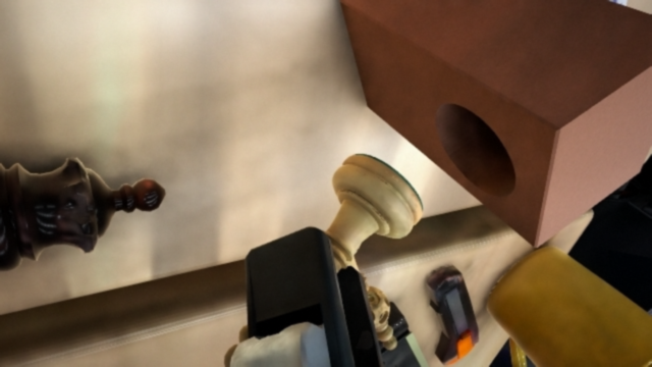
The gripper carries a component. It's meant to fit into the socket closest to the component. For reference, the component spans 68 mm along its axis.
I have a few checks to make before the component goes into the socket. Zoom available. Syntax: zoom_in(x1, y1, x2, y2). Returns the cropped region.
zoom_in(230, 27, 570, 367)
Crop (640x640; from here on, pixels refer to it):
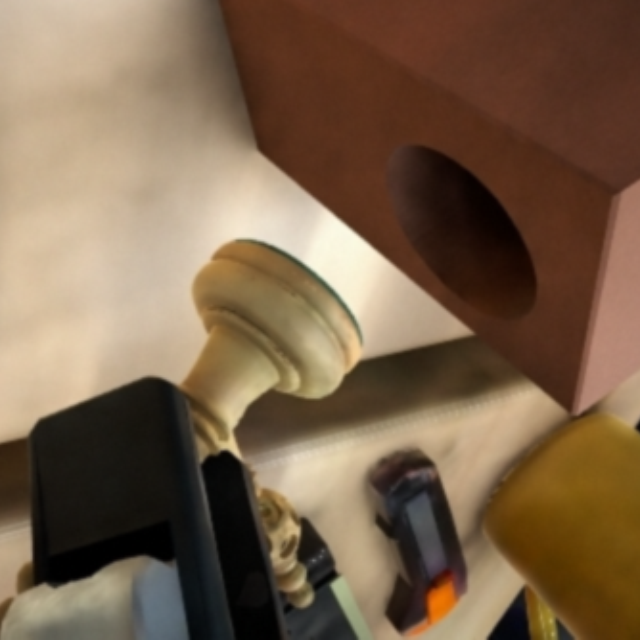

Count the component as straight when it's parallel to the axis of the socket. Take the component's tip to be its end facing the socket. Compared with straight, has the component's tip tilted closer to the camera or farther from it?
Farther from the camera.

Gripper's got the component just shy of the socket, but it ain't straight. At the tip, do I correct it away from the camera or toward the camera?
Toward

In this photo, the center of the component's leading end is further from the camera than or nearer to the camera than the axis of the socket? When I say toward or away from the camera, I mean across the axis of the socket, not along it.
Further

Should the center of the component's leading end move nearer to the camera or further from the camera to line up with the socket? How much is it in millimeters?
19.8 mm nearer

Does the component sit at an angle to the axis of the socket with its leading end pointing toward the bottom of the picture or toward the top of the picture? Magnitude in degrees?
15° up

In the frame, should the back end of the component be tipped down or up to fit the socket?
up

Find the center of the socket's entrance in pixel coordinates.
(454, 232)

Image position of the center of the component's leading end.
(291, 298)

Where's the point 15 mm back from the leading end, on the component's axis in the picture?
(234, 365)

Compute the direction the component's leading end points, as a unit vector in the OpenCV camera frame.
[0.64, -0.70, 0.31]

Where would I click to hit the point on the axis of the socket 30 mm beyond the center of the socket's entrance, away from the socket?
(282, 348)

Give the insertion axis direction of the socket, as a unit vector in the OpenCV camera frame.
[0.83, -0.54, 0.14]

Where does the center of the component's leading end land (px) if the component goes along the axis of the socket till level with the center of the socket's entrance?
(388, 234)

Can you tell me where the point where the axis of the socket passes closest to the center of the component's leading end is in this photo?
(342, 308)
